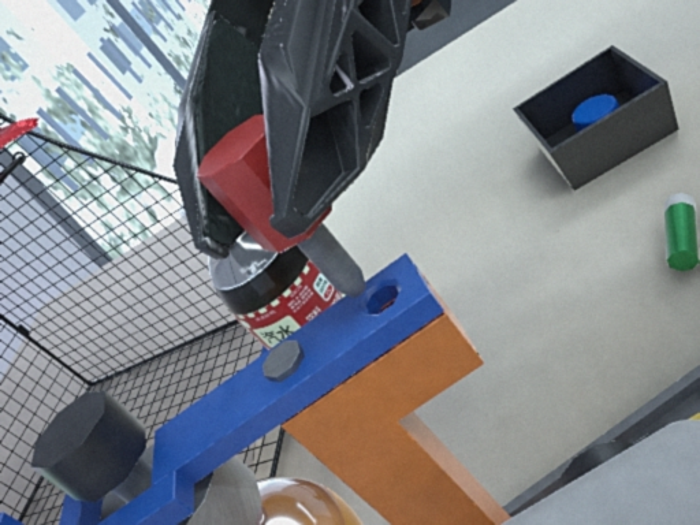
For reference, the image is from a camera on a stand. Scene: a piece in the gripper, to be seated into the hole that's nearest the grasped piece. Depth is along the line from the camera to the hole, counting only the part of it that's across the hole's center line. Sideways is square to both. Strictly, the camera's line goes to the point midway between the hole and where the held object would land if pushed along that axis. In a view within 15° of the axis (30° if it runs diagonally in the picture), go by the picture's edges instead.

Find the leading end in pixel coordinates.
(358,291)

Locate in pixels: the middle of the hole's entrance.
(379,297)

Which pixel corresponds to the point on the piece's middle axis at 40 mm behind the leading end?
(240,152)

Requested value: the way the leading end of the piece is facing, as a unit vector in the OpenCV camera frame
[0.56, 0.67, 0.49]

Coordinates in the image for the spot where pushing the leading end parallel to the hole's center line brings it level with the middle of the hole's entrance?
(370,304)

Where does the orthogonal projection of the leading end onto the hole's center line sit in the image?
(368,283)

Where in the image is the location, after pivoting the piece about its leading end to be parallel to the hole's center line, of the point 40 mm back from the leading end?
(240,153)

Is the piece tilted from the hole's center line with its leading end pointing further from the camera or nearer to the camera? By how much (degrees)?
nearer, 1°

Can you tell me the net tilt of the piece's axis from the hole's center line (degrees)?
1°
